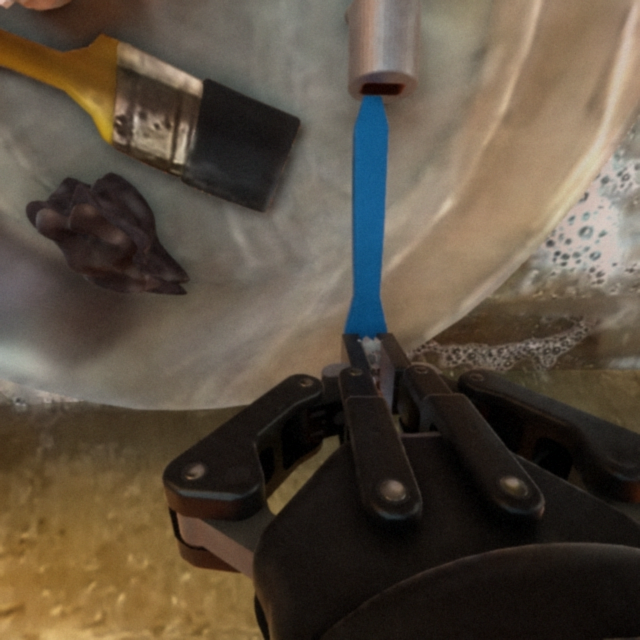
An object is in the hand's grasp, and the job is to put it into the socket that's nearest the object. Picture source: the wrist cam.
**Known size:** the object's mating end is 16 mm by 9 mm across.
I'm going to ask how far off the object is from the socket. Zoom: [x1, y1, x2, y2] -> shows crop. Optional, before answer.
[280, 50, 470, 240]
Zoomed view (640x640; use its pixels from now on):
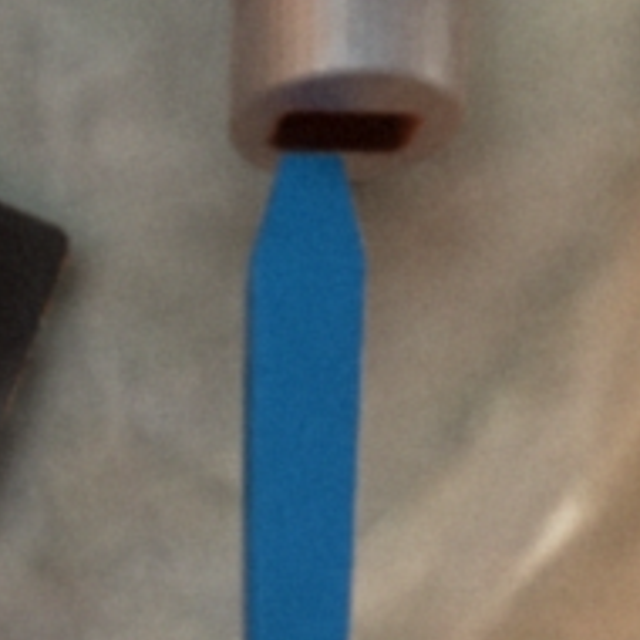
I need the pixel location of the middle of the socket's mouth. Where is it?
(343, 132)
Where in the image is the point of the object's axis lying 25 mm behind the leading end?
(302, 364)
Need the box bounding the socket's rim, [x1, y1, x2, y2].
[270, 110, 422, 152]
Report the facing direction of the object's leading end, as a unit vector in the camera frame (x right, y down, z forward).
[0.00, -0.98, -0.19]
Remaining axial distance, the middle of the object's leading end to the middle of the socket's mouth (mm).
2.6 mm
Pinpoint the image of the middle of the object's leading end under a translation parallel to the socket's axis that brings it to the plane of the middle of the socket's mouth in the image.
(308, 141)
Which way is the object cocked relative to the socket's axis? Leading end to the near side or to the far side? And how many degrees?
1 deg to the near side
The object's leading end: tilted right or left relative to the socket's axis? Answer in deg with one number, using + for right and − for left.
0
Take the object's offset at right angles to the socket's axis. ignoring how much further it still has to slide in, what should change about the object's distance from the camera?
make it closer
